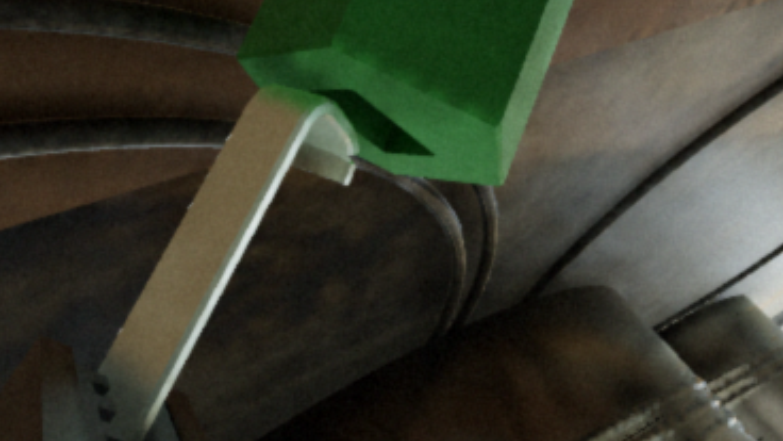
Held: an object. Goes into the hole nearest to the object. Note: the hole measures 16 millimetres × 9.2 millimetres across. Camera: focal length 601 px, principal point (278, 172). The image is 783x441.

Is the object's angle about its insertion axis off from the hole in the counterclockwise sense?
No.

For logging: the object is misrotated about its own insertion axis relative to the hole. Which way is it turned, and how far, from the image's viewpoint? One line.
clockwise 21 degrees

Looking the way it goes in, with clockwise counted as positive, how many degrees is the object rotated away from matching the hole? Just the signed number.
+21

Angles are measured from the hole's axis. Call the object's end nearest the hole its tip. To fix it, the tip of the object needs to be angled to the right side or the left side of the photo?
It needs to be angled to the left side.

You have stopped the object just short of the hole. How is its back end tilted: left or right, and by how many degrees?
Left, 3°

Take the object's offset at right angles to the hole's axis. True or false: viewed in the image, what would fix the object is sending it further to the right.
True
